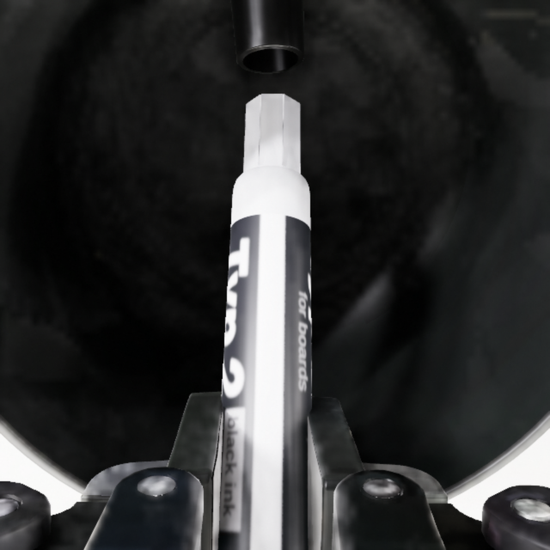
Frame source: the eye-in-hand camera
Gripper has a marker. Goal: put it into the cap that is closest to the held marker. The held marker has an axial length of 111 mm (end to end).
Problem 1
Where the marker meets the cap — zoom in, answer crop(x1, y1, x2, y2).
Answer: crop(150, 0, 490, 340)
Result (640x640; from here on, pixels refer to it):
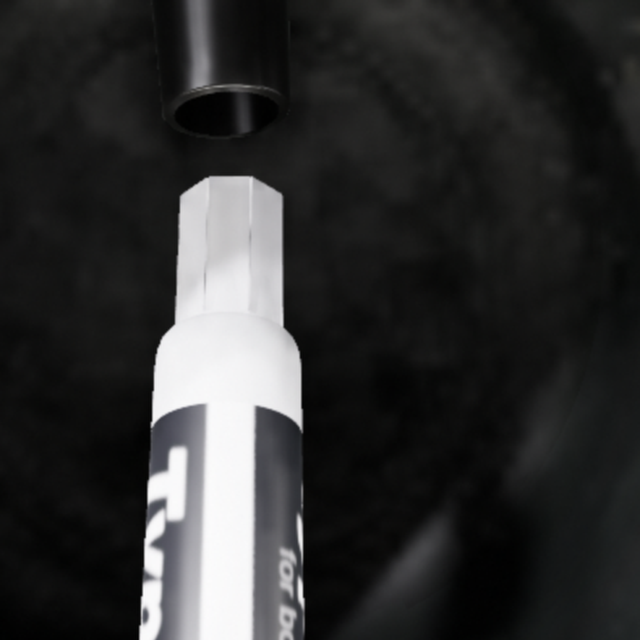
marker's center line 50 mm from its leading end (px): (223, 601)
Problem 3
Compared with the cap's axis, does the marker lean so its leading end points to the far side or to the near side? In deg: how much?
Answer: far side, 16 deg
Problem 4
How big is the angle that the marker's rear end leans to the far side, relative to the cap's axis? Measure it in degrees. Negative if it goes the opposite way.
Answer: -16
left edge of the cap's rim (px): (173, 117)
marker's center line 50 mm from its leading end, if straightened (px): (256, 616)
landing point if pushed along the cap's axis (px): (226, 103)
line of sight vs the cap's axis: 67 deg
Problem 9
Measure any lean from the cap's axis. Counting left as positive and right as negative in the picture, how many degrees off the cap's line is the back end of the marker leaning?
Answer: 4°
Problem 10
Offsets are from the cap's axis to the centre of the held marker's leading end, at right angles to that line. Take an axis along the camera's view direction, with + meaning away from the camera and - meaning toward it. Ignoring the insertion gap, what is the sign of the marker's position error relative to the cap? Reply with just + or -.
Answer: -
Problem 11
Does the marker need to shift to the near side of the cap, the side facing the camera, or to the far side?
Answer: far
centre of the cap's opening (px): (226, 114)
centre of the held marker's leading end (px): (232, 207)
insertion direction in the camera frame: [-0.06, -1.00, 0.07]
